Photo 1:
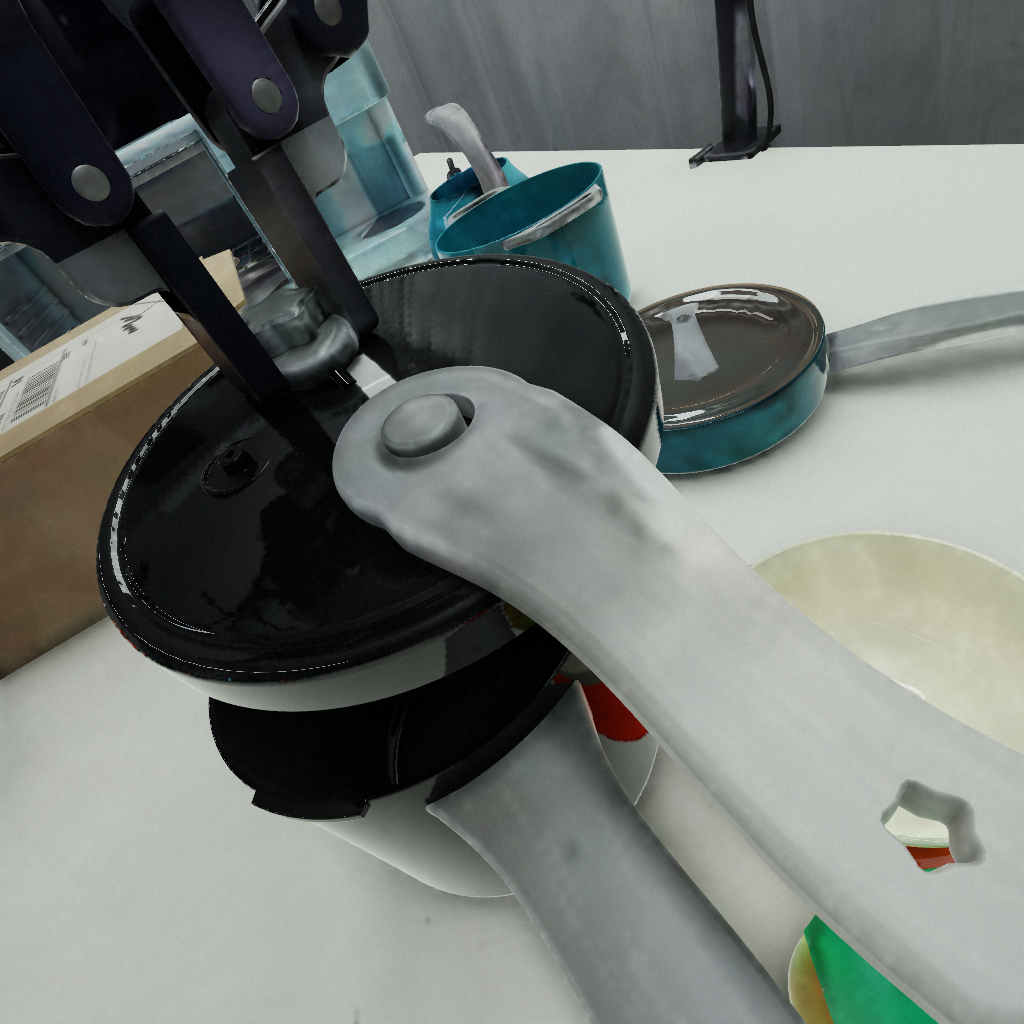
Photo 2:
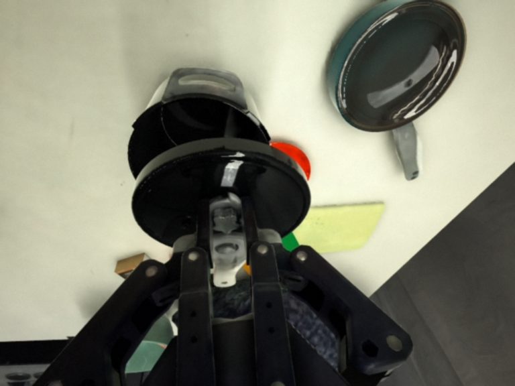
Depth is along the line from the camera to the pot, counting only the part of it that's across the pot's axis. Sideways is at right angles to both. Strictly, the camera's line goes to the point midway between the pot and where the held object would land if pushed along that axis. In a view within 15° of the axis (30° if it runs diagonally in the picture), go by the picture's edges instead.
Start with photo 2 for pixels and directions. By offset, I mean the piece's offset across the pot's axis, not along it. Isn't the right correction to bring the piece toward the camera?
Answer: Yes
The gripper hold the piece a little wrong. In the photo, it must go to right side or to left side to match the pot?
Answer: Left side
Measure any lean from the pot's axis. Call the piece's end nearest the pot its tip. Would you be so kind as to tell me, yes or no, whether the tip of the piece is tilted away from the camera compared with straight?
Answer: No
